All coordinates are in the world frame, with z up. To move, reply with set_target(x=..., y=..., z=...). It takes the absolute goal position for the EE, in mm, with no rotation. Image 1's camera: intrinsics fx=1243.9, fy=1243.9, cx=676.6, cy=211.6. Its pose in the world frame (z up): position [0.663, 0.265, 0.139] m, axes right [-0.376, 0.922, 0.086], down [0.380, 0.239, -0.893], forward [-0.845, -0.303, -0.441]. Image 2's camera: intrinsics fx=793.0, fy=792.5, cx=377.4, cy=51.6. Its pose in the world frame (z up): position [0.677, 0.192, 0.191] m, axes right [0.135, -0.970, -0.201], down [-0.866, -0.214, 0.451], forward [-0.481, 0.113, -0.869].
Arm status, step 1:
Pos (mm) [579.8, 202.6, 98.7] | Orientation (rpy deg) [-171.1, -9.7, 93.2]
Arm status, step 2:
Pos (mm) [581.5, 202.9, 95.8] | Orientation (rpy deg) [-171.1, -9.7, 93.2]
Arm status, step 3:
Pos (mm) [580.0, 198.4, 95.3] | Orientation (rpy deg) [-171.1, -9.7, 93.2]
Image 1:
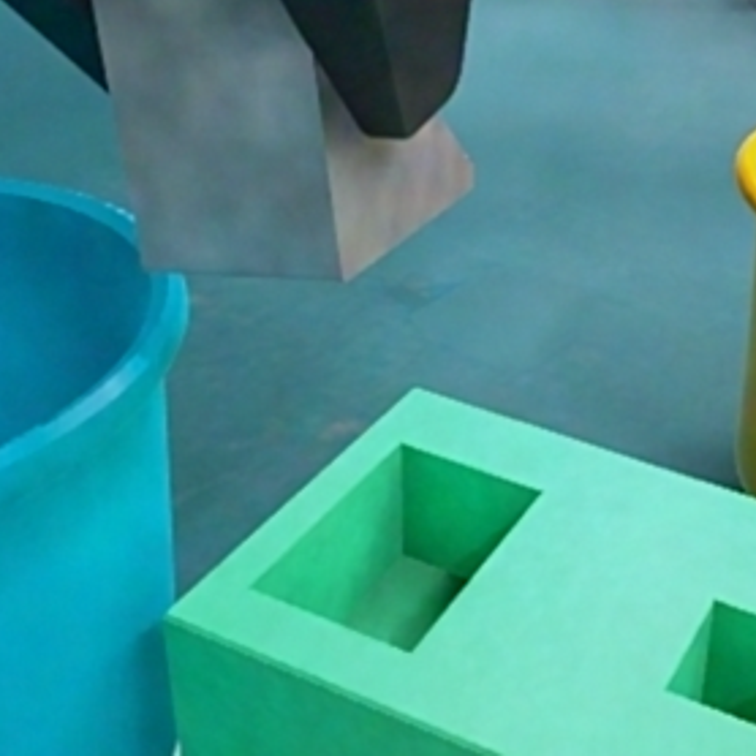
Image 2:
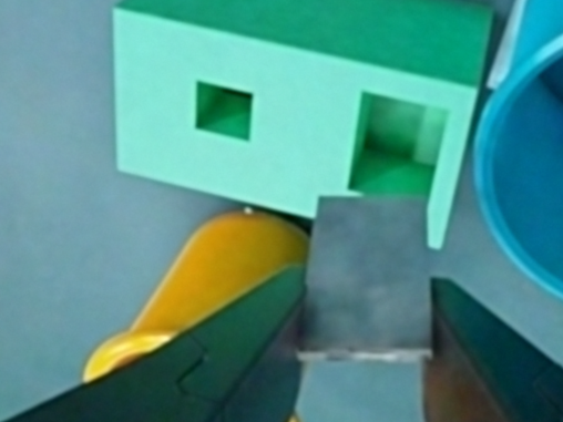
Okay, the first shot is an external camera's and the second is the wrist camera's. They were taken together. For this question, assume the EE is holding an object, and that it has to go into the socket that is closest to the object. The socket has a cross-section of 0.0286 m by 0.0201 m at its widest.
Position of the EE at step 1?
[579.8, 202.6, 98.7]
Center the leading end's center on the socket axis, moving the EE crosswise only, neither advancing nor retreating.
set_target(x=571.5, y=201.1, z=95.3)
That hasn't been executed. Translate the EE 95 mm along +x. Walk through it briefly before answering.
Now at [580.0, 198.4, 95.3]
Move by [95.0, 0.0, 0.0]
x: 580.0 + 95.0 = 675.0
y: 198.4 + 0.0 = 198.4
z: 95.3 + 0.0 = 95.3
So: set_target(x=675.0, y=198.4, z=95.3)
